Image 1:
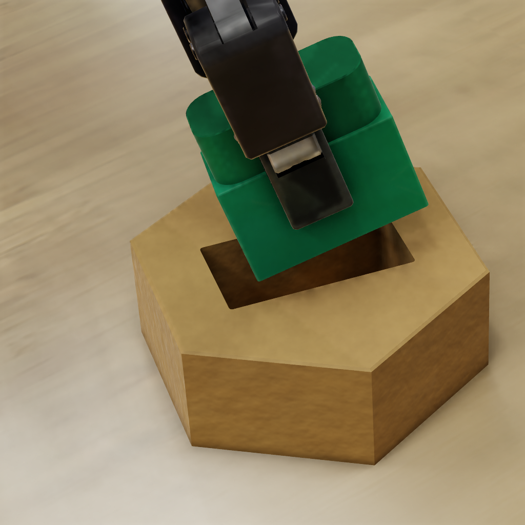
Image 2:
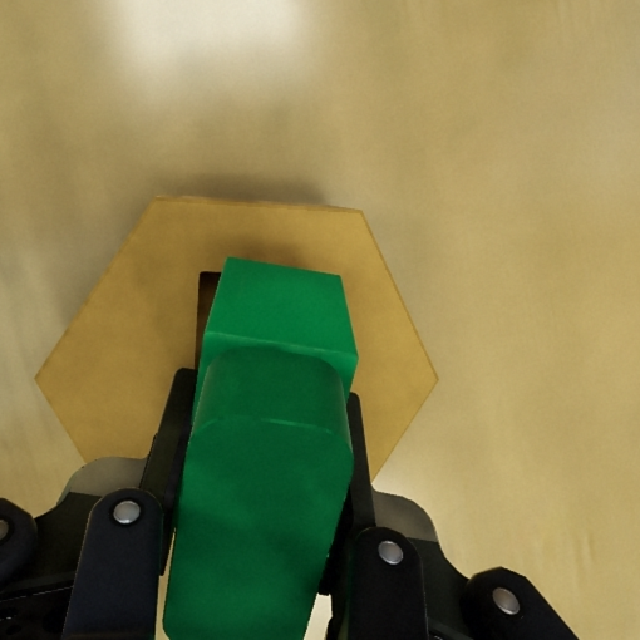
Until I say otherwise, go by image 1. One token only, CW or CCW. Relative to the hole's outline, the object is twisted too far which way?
CW
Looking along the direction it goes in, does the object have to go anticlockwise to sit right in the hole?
Yes
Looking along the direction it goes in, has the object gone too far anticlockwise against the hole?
No
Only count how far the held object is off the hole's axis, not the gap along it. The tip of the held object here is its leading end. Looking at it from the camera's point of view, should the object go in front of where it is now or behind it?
front
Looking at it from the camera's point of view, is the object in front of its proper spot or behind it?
behind
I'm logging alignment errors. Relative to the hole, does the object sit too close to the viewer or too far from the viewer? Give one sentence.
It sits too far from the viewer.
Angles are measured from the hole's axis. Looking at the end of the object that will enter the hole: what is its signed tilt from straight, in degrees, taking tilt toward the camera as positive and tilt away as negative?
3.5°
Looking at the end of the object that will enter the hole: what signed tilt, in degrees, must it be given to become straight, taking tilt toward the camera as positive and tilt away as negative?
-3.5°
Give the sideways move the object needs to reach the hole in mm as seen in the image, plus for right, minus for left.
-10 mm
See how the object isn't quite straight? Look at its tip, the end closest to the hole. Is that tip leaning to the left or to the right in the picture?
Right
